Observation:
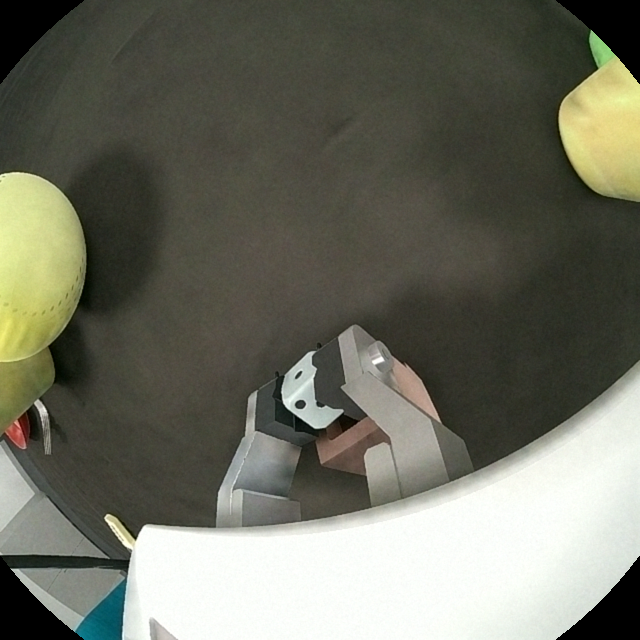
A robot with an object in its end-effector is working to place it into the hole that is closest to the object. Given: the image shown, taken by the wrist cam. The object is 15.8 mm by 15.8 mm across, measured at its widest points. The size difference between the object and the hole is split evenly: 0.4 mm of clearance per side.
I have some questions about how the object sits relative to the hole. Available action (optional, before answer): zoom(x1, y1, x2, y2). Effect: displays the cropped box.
zoom(280, 360, 390, 470)
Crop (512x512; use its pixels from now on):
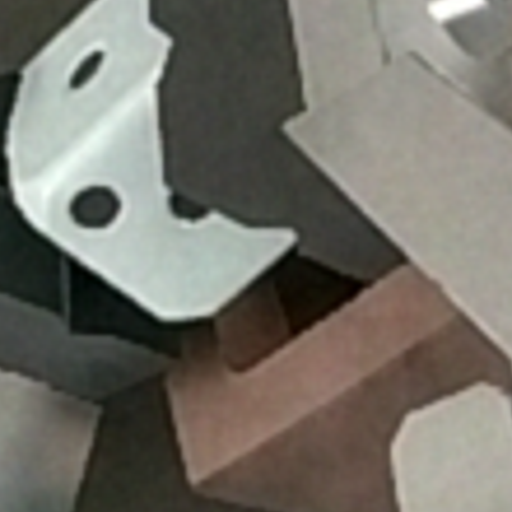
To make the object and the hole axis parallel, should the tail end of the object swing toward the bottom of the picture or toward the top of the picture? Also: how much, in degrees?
Down, 10°
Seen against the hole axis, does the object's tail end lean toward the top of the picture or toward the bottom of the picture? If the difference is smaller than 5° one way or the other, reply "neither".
Up
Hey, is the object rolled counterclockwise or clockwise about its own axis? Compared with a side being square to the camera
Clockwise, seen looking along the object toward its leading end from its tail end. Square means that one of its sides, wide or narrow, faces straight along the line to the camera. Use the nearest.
Clockwise
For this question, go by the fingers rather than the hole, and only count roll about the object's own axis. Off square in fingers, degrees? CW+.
-23°
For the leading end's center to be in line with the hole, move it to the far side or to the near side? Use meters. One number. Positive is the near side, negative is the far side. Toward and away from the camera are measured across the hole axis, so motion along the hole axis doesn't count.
-0.0005
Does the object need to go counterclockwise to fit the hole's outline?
No
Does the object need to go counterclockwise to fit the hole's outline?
No
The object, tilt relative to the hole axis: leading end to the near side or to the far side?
Near side
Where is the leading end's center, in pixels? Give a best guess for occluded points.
x=249, y=202
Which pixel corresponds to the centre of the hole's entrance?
x=288, y=227
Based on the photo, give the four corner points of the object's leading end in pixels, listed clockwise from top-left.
x=147, y=214, x=301, y=72, x=371, y=184, x=189, y=345
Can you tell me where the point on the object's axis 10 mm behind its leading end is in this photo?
x=147, y=119
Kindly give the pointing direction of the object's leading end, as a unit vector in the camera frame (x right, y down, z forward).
[0.67, 0.66, 0.32]
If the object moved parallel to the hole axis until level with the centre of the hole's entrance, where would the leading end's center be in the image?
x=295, y=224
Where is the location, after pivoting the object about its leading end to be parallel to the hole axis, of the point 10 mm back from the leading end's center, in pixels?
x=146, y=150
